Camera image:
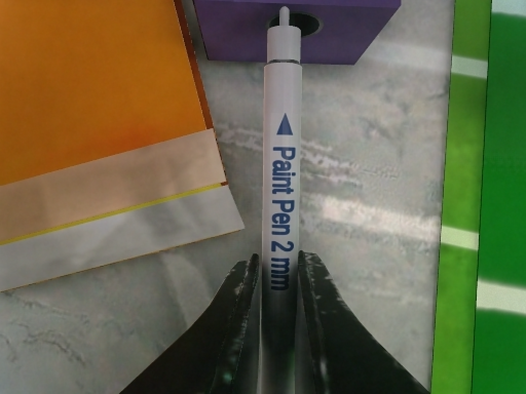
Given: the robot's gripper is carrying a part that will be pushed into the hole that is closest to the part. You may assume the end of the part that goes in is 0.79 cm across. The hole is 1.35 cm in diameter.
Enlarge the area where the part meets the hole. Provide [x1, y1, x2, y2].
[170, 0, 330, 160]
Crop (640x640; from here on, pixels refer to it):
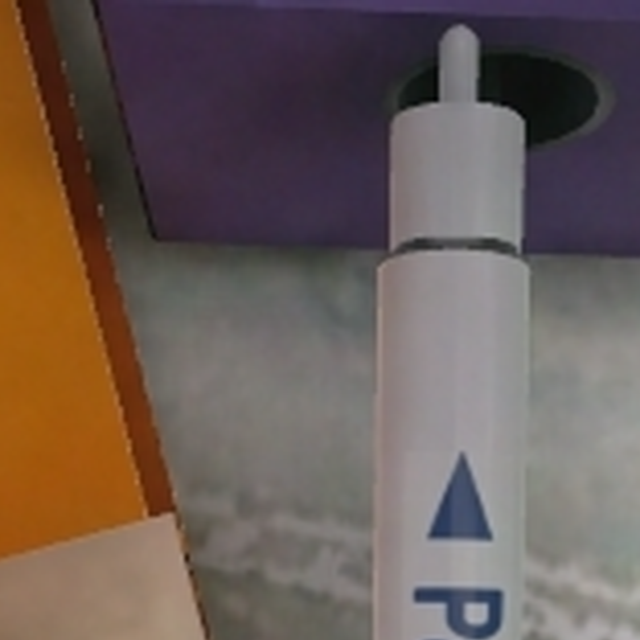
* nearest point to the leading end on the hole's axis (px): (497, 118)
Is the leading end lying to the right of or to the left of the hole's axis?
left
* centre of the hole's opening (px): (497, 104)
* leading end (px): (459, 28)
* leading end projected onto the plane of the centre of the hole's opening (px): (459, 12)
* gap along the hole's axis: 0.9 mm
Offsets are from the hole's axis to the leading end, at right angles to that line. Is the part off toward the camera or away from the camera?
toward the camera
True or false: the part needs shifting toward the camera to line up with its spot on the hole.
False
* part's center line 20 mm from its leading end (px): (453, 368)
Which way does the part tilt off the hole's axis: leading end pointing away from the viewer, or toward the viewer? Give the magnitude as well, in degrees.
7° toward
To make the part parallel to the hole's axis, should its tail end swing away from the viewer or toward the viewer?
toward
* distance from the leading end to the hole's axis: 12.1 mm
